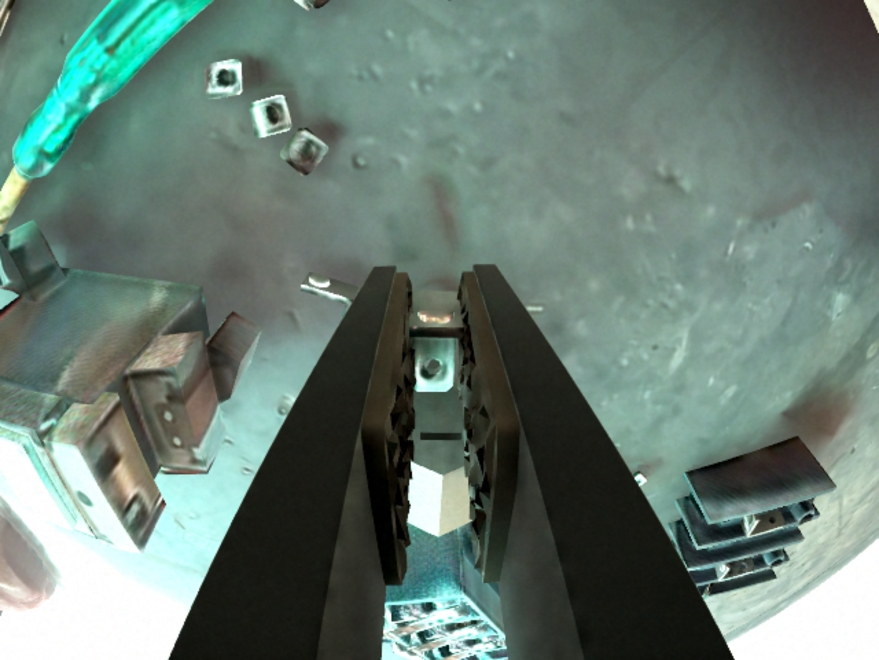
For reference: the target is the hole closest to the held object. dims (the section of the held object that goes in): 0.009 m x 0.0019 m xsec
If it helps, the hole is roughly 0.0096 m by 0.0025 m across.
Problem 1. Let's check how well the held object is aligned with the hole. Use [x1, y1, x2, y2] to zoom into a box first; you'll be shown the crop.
[280, 240, 550, 510]
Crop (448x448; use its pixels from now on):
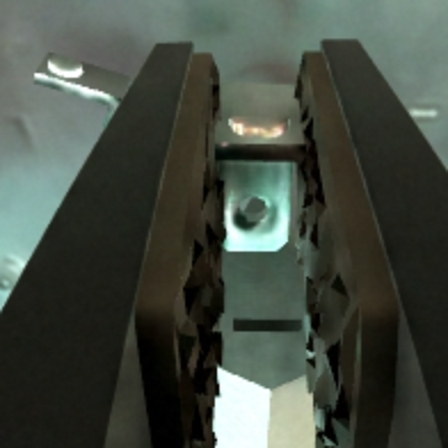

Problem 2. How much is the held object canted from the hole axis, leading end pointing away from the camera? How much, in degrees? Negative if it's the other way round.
-1

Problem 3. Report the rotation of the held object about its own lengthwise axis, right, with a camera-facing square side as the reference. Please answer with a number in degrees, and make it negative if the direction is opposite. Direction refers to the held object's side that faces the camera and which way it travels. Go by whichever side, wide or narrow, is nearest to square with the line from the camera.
2

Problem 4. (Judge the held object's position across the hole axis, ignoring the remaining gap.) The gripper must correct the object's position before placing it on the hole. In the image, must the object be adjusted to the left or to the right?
To the right

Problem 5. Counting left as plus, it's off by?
2.7 mm
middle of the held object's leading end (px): (251, 246)
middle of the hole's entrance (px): (267, 325)
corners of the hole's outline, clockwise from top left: (233, 318), (301, 319), (302, 332), (233, 331)
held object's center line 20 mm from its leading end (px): (256, 103)
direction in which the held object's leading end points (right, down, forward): [-0.04, 0.88, 0.47]
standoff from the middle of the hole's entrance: 14.0 mm
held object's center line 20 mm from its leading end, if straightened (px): (257, 104)
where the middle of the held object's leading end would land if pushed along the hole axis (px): (248, 326)
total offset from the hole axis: 2.7 mm
